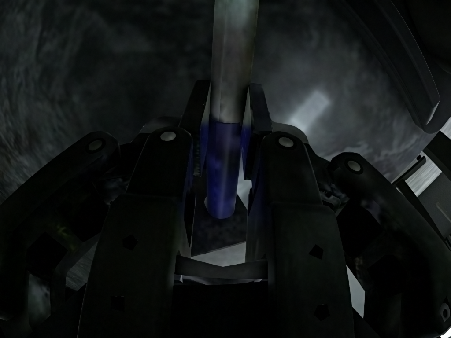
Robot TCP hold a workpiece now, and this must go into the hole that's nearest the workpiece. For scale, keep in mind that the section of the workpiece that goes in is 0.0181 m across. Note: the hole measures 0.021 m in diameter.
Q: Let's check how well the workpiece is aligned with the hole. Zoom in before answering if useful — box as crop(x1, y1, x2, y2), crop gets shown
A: crop(150, 110, 310, 270)
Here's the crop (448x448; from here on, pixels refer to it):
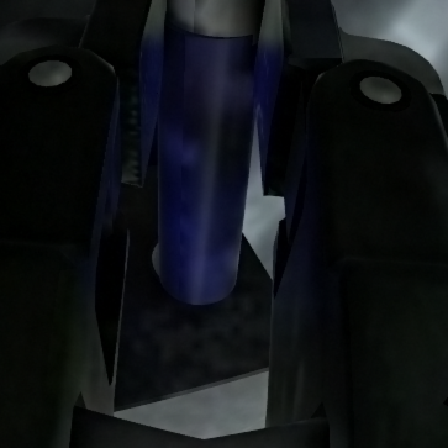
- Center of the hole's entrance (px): [193, 261]

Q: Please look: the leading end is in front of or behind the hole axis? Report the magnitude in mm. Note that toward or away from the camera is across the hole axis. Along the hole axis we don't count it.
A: In front, 11 mm

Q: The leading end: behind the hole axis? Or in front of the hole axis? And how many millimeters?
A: In front, 11 mm
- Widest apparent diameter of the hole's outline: 84 px
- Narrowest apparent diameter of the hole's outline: 60 px
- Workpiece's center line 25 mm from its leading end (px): [199, 193]

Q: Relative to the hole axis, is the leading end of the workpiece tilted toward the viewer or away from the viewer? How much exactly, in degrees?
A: Away, 3°

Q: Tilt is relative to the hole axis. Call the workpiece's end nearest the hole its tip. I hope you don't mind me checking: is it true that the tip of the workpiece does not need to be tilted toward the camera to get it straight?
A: No
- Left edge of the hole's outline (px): [152, 250]
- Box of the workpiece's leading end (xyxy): [159, 247, 236, 306]

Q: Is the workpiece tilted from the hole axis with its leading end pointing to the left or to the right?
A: Right

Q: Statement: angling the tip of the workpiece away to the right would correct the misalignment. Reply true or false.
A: false
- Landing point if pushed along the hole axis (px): [192, 295]
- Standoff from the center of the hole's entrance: 7 mm
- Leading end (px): [197, 275]
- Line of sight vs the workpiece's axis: 41°
